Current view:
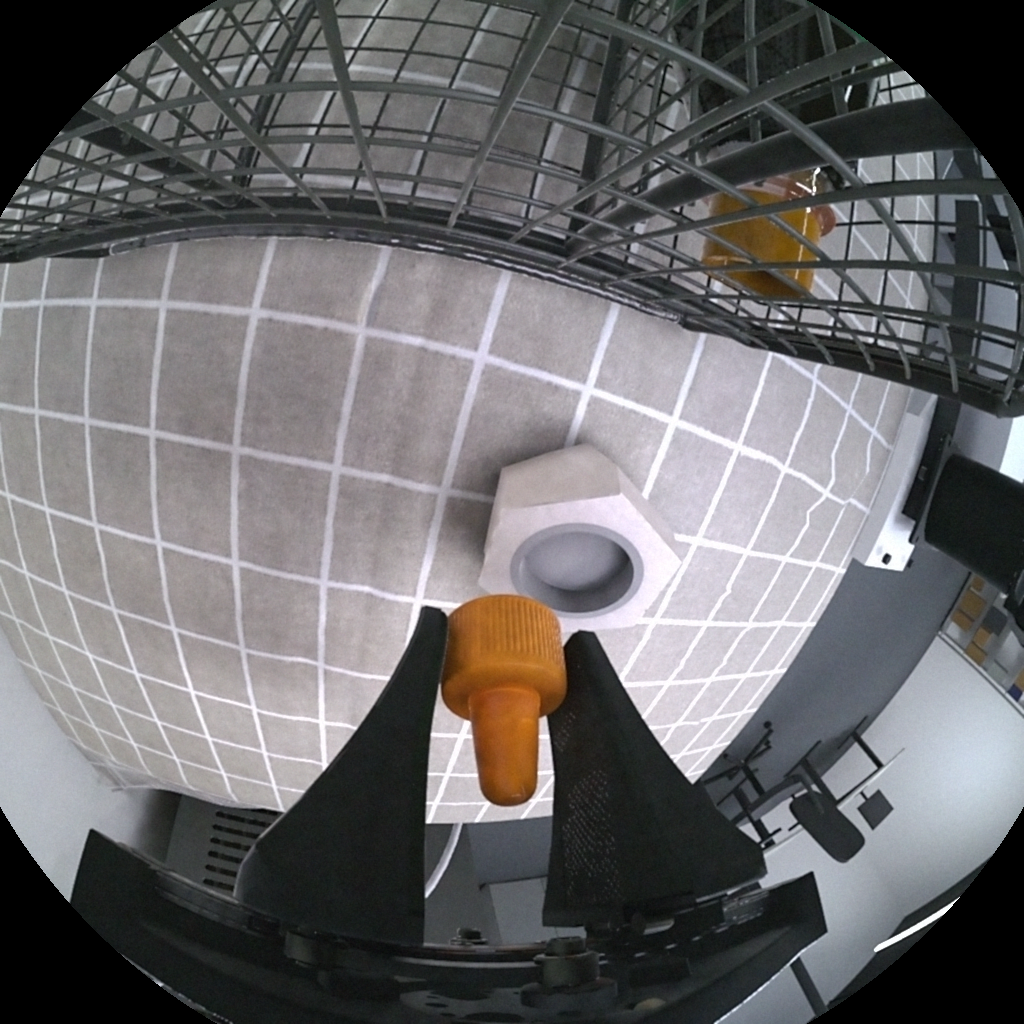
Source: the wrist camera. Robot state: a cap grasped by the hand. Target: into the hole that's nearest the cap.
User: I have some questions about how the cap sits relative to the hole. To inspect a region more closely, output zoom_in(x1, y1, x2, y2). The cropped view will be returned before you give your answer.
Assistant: zoom_in(320, 440, 770, 890)
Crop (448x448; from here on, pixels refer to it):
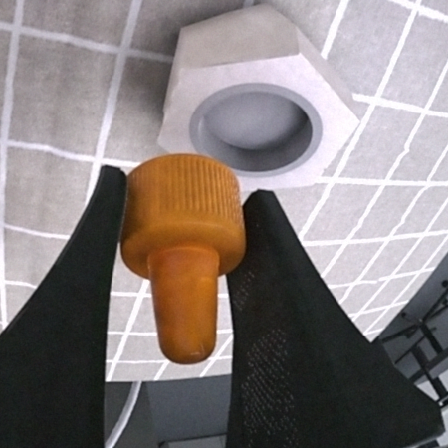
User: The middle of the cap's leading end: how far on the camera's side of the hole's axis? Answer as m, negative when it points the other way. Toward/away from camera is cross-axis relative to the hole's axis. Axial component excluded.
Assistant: 0.0060
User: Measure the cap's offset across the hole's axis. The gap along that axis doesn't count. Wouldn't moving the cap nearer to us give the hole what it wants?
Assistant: No
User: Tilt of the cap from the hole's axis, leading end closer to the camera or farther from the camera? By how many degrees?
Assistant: farther, 5 degrees
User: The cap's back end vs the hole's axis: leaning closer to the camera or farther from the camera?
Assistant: closer
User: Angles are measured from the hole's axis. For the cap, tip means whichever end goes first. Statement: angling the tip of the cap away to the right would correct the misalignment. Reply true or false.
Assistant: true
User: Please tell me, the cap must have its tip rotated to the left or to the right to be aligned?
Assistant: To the right.
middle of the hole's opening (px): [255, 135]
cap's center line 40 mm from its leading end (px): [188, 336]
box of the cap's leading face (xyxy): [120, 151, 239, 230]
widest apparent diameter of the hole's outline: 114 px
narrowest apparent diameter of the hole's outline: 81 px
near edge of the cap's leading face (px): [180, 151]
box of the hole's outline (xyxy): [198, 91, 312, 172]
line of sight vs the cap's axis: 49 degrees
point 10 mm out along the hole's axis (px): [254, 158]
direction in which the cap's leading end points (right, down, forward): [-0.06, -0.52, 0.85]
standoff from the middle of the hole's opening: 0.0314 m
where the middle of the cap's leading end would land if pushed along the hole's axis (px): [195, 116]
